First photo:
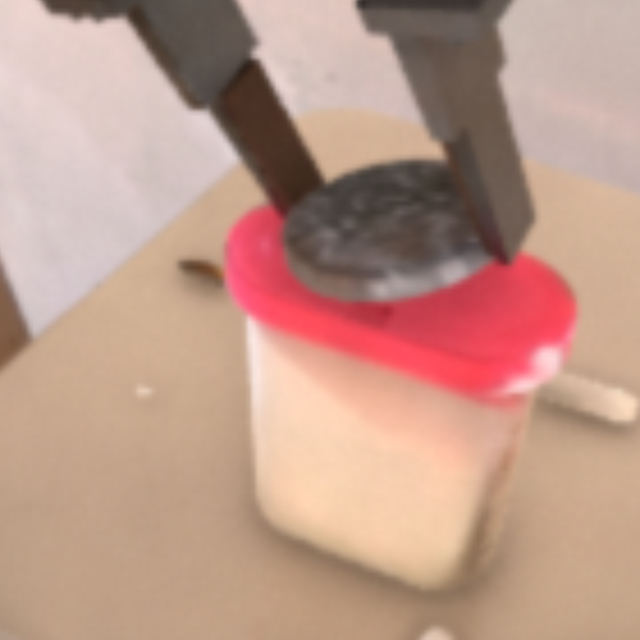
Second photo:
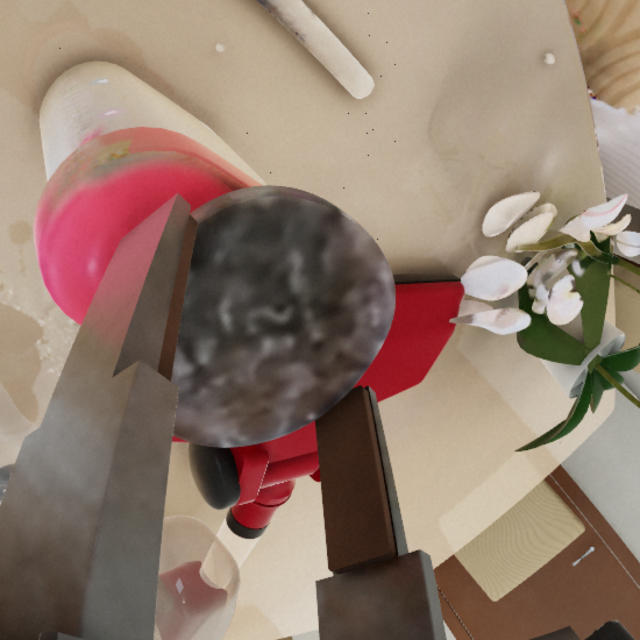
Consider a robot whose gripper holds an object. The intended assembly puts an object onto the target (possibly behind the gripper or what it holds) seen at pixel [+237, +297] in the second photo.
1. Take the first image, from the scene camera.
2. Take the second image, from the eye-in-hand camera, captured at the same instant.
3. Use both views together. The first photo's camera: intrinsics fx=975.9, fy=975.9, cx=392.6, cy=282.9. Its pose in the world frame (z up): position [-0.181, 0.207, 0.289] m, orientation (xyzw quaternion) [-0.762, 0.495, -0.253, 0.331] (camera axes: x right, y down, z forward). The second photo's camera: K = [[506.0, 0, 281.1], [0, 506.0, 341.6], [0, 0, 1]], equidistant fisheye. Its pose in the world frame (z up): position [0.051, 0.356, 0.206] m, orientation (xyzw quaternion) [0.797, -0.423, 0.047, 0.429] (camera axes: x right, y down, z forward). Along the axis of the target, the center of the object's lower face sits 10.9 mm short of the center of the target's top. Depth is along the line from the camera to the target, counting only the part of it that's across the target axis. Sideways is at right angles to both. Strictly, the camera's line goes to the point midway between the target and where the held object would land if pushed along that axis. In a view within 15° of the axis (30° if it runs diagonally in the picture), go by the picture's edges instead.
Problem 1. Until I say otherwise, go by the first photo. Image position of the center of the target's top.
(398, 267)
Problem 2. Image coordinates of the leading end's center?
(402, 236)
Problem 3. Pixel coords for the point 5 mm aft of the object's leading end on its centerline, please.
(400, 220)
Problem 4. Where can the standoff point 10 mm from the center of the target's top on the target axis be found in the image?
(401, 239)
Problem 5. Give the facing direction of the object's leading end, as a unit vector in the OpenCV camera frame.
[0.15, 0.84, 0.52]
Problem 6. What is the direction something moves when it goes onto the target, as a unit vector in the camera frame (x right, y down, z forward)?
[-0.06, 0.76, 0.65]
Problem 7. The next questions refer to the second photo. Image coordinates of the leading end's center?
(256, 323)
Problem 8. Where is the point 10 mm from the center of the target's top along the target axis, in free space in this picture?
(253, 322)
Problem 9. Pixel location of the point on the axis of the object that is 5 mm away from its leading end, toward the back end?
(262, 334)
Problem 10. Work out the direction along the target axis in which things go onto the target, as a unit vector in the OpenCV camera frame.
[-0.44, -0.64, 0.63]
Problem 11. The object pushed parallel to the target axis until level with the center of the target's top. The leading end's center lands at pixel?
(239, 296)
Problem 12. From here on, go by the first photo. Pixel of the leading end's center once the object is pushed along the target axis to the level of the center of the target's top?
(400, 267)
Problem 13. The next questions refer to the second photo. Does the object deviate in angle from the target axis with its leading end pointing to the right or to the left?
right
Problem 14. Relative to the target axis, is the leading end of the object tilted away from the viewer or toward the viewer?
away
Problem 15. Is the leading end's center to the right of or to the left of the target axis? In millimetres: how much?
right, 0.4 mm
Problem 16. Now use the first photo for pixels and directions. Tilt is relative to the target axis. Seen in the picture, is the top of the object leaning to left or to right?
left
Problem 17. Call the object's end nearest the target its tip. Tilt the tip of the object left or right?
Left
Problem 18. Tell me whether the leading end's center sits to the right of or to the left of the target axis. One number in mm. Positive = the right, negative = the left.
+0.4
